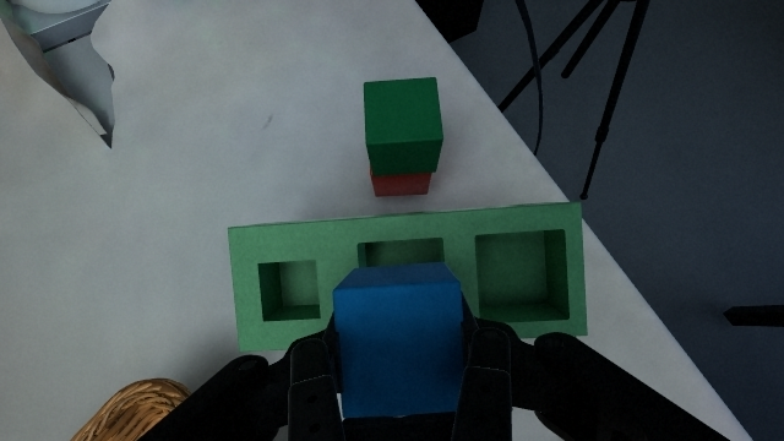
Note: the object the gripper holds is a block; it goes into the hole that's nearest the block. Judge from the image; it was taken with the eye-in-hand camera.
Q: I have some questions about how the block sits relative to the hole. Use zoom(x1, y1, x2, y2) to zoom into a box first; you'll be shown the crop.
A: zoom(260, 181, 520, 441)
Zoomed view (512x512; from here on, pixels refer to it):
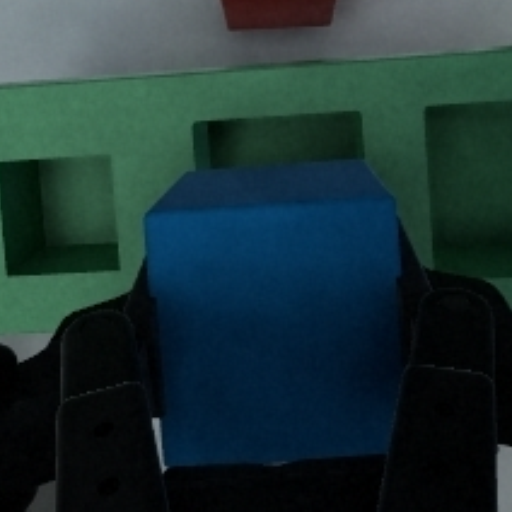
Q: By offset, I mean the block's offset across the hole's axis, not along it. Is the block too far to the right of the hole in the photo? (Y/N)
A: Y
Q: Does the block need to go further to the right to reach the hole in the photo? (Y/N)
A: N
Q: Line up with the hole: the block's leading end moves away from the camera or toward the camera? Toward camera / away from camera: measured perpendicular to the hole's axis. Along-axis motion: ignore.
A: Toward
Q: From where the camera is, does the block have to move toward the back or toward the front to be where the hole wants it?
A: front
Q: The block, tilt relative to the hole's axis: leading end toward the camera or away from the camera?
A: Away
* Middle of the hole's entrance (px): (282, 203)
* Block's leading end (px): (280, 257)
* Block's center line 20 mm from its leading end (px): (280, 282)
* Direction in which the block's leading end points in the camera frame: [0.04, -0.02, 1.00]
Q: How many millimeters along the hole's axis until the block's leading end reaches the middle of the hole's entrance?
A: Unclear from nearly end-on: about 10 to 30 mm. A side view would help.
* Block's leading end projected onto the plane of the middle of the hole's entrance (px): (282, 239)
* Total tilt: 2°
